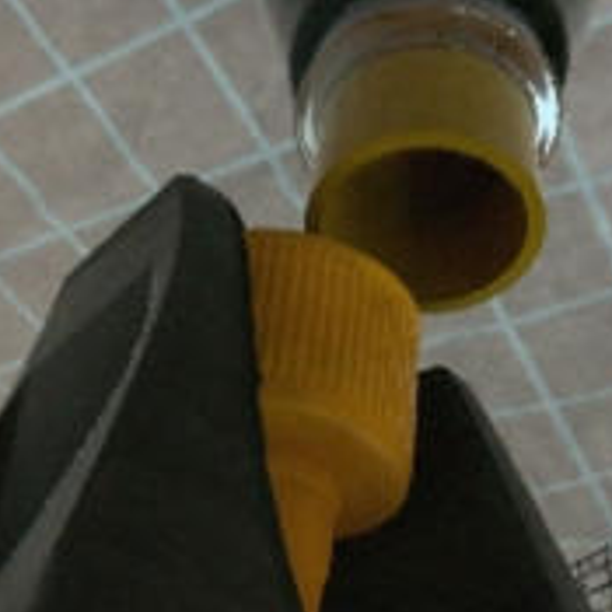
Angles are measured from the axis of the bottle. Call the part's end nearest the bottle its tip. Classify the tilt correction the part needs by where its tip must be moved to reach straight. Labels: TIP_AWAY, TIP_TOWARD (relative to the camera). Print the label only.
TIP_AWAY
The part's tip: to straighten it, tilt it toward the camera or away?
Away, by 6°.
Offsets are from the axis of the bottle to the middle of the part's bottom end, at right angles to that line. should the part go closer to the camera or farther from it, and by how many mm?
closer to the camera, 9 mm
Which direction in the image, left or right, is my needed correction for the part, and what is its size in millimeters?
Right, 15 mm
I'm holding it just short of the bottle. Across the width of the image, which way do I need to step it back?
To the right.
